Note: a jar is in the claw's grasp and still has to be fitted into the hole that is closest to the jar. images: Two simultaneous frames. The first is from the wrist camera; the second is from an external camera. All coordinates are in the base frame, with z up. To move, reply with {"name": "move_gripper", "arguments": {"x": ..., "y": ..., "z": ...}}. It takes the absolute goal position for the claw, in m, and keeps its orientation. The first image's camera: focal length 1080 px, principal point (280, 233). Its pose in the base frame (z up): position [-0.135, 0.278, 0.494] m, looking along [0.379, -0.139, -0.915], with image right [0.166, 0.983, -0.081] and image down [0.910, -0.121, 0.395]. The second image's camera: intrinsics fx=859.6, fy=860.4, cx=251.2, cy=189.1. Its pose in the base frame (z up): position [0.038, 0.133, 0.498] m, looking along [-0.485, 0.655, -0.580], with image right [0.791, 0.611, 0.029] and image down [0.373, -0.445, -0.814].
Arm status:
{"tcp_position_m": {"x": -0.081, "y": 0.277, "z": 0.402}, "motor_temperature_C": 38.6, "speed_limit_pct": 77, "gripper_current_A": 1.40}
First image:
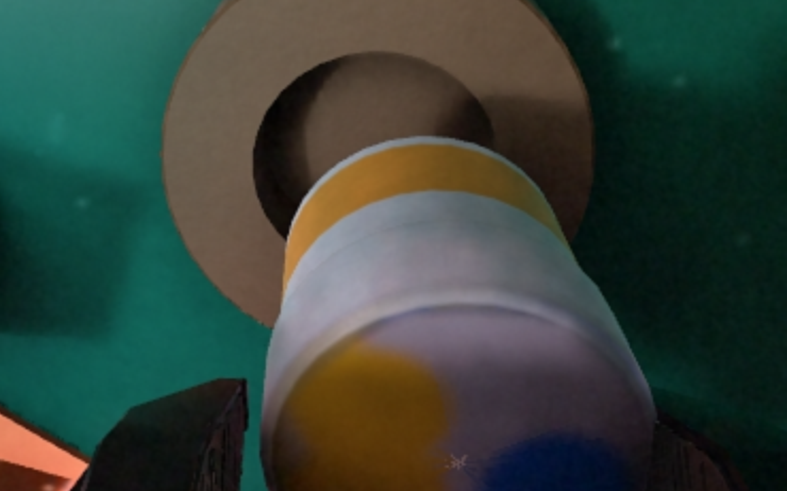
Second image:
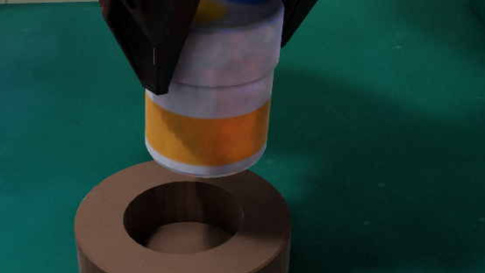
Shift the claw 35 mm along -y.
{"name": "move_gripper", "arguments": {"x": -0.081, "y": 0.242, "z": 0.402}}
